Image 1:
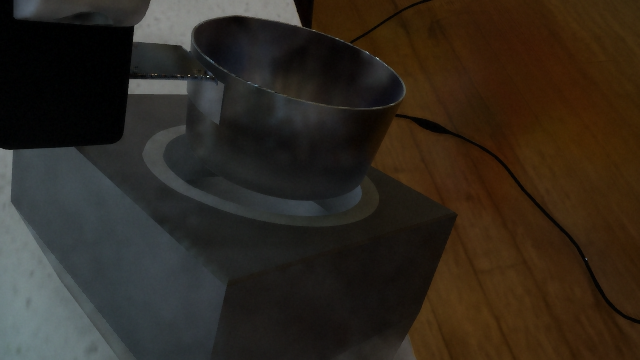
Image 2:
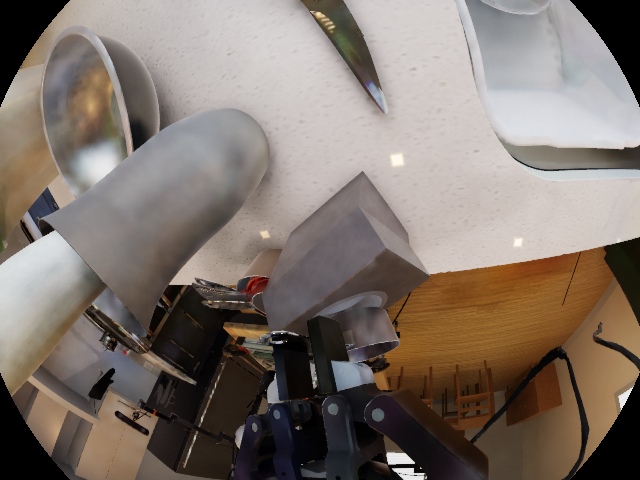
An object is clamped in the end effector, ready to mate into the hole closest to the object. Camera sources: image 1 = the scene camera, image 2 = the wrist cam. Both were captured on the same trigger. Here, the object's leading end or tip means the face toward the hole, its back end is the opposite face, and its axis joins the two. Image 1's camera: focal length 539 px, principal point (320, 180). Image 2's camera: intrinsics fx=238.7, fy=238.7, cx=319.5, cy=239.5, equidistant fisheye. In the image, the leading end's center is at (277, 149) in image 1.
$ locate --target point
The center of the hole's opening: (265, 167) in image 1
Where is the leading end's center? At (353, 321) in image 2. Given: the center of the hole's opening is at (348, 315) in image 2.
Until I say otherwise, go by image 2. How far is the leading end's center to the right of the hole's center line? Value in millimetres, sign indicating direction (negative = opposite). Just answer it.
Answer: 2.1
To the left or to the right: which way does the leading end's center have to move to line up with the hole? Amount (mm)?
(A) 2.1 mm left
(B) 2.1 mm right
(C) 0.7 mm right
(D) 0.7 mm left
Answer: A
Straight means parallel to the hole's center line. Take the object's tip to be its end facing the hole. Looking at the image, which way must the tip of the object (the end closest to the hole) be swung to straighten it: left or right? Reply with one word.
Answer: left
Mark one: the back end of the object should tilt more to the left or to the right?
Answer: right
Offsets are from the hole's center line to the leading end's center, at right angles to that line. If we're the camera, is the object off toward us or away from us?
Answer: away from us
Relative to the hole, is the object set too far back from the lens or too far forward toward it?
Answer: Too far back from the lens, 2.9 mm.
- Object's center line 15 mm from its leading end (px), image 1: (290, 101)
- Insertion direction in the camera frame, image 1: [-0.25, 0.90, 0.36]
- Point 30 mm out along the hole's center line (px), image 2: (363, 350)
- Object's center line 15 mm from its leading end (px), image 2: (358, 339)
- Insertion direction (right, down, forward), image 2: [-0.32, -0.71, 0.63]
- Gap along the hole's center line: 5.0 mm
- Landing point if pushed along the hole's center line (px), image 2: (351, 315)
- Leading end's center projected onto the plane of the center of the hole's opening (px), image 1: (273, 165)
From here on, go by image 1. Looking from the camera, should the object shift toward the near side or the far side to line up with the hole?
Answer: Near side
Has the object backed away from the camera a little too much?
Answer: Yes
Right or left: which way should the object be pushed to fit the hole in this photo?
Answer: It should be pushed to the left.
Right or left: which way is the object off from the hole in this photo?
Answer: It's off to the right.
